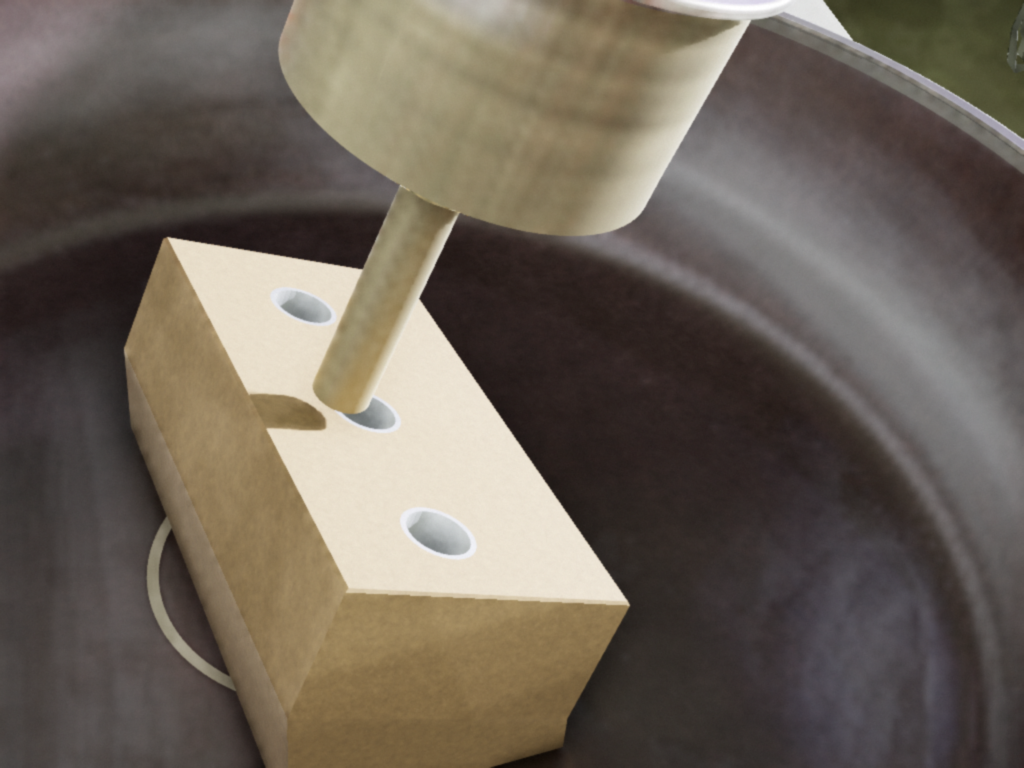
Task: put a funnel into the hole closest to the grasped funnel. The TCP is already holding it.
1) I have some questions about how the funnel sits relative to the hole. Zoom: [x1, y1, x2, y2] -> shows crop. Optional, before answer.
[110, 130, 470, 490]
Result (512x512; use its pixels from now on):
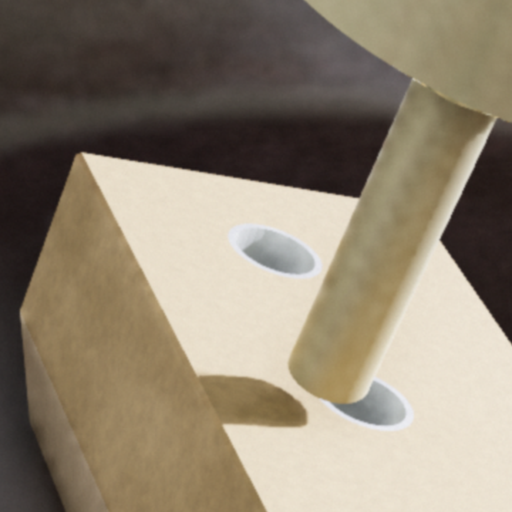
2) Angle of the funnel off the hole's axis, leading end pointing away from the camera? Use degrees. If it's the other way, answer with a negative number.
8
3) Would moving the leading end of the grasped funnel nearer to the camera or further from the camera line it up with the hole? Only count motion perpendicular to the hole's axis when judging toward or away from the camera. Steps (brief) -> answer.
Leading end at [328, 374], hole at [363, 398]
Gap along the axis ≈ 4.8 mm
Pushed straight in, it lands at [314, 407]
Its miss has a component of 27.8 px nearer to the camera
Scale that way ≈ 3.99 px/mm
Offset = 27.8 / 3.99 = 7.0 mm
So: Further
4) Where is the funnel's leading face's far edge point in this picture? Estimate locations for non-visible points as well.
[338, 351]
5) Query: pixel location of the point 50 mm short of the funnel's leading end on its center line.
[487, 25]
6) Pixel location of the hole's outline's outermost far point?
[371, 379]
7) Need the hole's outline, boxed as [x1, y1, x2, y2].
[320, 372, 405, 425]
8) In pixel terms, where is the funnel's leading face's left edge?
[289, 356]
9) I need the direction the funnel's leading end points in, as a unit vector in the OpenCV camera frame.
[-0.39, 0.74, 0.55]
